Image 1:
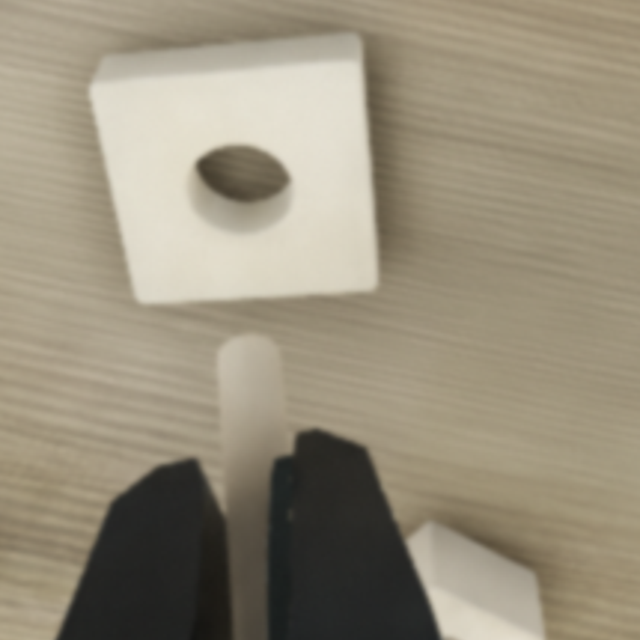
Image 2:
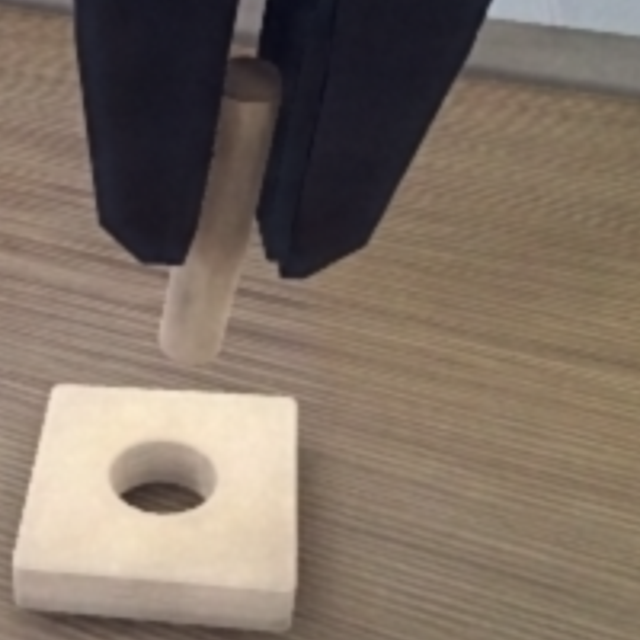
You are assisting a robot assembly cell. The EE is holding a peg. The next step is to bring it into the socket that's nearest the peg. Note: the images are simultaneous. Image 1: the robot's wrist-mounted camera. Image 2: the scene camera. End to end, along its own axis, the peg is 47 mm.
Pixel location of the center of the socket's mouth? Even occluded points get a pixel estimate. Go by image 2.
[163, 474]

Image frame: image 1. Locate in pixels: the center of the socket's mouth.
[240, 192]

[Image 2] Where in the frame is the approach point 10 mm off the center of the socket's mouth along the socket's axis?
[164, 428]

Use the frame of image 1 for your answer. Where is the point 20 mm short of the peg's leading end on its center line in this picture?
[257, 472]

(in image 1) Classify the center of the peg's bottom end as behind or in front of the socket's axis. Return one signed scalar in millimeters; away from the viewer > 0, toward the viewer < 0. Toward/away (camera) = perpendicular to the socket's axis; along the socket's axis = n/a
5.5

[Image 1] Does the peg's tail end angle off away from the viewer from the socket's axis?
Yes

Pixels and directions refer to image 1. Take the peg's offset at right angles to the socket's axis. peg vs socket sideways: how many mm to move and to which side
4.8 mm, left

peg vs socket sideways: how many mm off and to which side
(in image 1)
4.8 mm, right

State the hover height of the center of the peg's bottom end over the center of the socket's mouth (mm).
32.2 mm

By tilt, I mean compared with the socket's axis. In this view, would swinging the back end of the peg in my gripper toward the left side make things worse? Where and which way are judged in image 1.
No

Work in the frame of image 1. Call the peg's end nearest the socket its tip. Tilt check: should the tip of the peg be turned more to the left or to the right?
right

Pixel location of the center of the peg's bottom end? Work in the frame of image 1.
[248, 351]

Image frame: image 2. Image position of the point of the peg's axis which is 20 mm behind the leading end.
[211, 244]

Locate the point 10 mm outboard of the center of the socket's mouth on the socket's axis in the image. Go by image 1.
[234, 227]

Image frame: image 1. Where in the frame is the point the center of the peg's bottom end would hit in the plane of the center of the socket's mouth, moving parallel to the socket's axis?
[264, 223]

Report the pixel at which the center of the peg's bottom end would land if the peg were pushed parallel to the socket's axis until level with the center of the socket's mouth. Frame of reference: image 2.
[181, 503]

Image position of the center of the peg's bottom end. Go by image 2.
[188, 344]

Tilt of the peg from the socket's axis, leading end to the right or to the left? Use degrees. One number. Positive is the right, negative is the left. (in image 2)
-7

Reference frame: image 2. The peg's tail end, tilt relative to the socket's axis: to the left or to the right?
Right

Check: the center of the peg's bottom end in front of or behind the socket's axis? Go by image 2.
In front

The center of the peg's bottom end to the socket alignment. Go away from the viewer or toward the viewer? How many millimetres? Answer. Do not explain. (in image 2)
Away, 6.6 mm

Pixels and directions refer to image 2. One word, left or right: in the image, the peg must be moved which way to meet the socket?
left

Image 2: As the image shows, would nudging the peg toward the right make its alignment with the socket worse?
Yes
